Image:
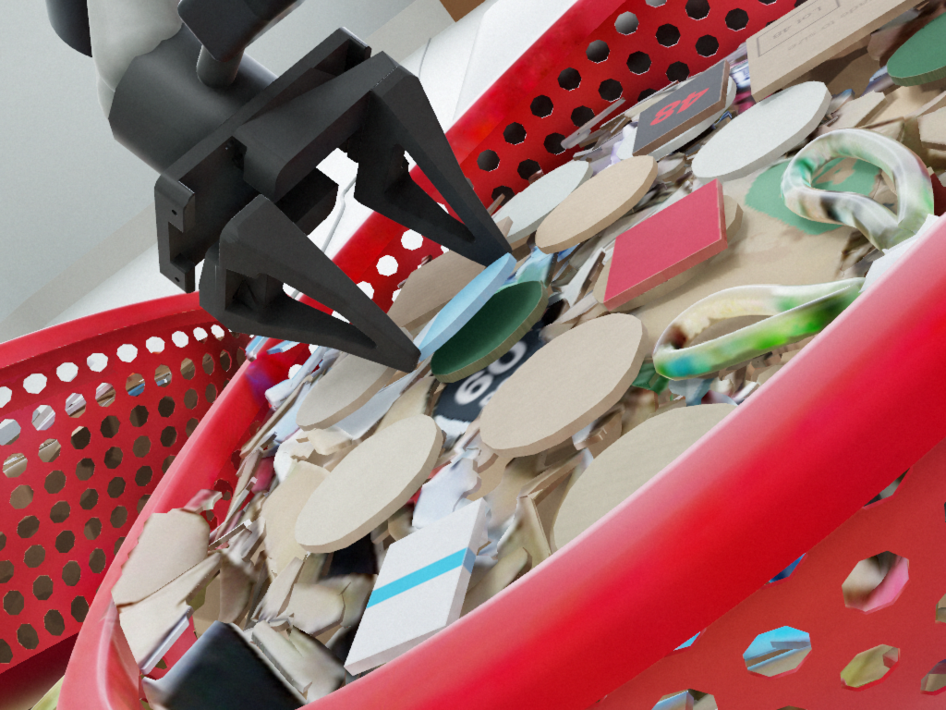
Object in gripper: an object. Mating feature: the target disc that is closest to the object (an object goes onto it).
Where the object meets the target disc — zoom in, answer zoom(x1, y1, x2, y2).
zoom(350, 210, 560, 420)
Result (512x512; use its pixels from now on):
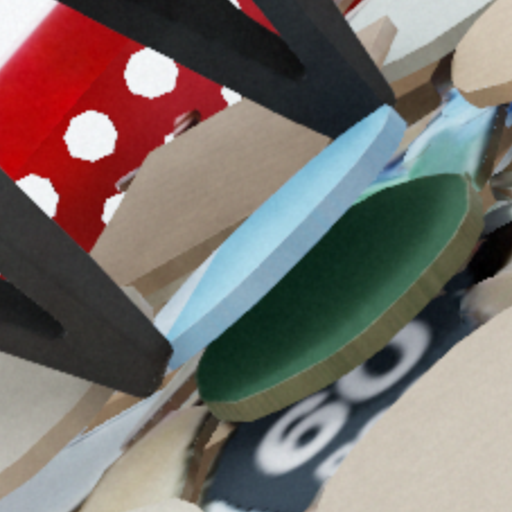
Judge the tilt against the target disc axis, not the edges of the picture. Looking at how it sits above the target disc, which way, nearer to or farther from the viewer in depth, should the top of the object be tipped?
Toward the viewer
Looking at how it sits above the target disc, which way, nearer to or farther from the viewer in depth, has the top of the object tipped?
Away from the viewer
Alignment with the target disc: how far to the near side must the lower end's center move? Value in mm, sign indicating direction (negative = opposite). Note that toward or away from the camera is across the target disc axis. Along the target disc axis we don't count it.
9.1
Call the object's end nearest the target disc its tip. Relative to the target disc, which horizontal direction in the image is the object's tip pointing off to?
Right
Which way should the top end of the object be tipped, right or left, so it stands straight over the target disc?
It should be tipped right.
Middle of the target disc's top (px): (326, 287)
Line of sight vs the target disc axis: 72°
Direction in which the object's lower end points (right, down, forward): [0.69, 0.71, 0.15]
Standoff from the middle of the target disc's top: 6.6 mm
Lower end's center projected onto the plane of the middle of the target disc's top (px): (300, 284)
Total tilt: 11°
